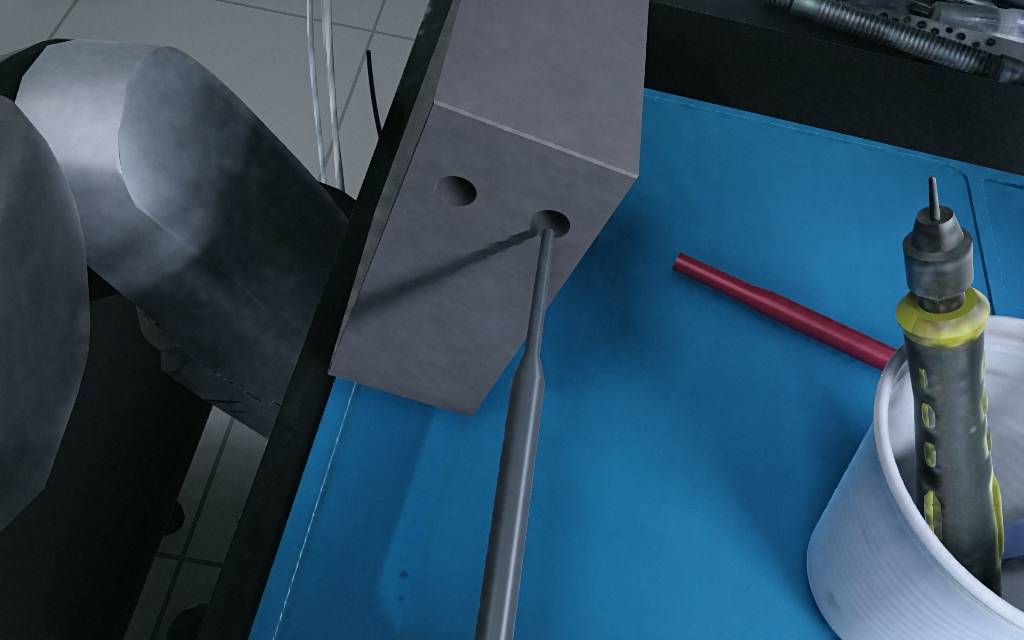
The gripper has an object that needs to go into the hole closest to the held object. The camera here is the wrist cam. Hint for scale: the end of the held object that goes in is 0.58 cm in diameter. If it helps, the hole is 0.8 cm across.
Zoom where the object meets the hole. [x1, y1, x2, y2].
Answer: [470, 170, 690, 390]
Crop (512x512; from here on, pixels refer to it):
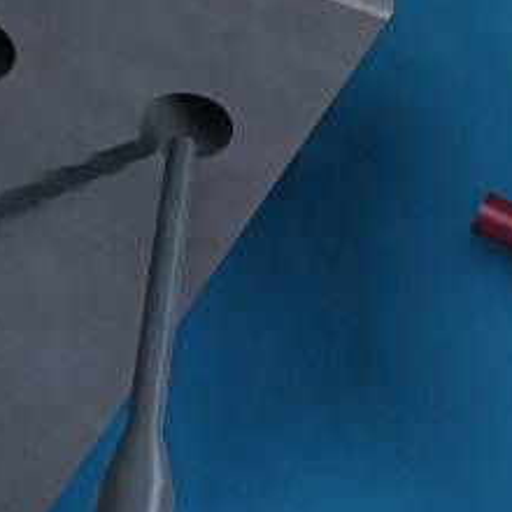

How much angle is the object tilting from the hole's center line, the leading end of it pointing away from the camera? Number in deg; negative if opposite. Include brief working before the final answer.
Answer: If it were straight, the object would be seen about 47° from end-on
It's seen about 52° from end-on
Its tail end leans 52 - 47 = 5° farther from the camera, so its leading end points closer to the camera
Answer: -5
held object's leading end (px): x=182, y=145
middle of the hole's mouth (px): x=185, y=126
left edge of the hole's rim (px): x=138, y=120
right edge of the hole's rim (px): x=233, y=133
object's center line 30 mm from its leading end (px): x=140, y=456
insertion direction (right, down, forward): [0.12, -0.79, 0.60]
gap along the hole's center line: 1.9 mm
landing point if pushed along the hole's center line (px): x=184, y=128
